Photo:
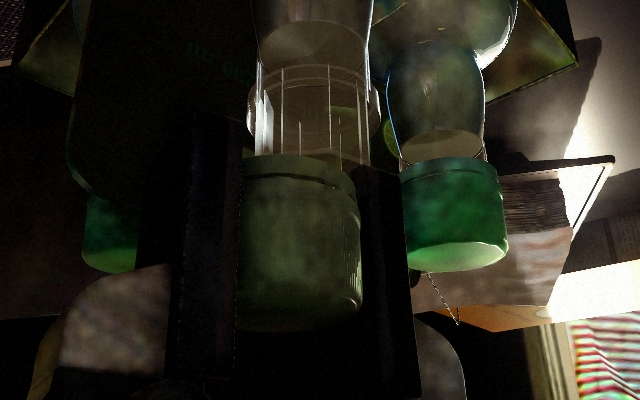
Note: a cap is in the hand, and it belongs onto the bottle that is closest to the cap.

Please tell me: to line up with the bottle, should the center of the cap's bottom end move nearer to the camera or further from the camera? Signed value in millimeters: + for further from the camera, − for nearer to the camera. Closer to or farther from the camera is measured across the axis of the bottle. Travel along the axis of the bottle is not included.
+4
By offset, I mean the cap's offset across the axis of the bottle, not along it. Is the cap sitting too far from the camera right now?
No
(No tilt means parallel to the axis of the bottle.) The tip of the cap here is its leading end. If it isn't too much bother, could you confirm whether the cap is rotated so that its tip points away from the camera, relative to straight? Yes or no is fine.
Yes
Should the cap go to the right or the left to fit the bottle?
It should go to the right.
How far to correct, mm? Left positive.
-6 mm
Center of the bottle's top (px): (314, 176)
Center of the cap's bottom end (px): (279, 193)
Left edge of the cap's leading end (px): (202, 194)
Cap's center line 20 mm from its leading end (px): (278, 312)
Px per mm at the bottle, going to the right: 5.8
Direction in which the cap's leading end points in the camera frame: [-0.03, -0.89, 0.46]
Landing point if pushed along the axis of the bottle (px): (279, 167)
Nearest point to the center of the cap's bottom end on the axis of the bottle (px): (314, 202)
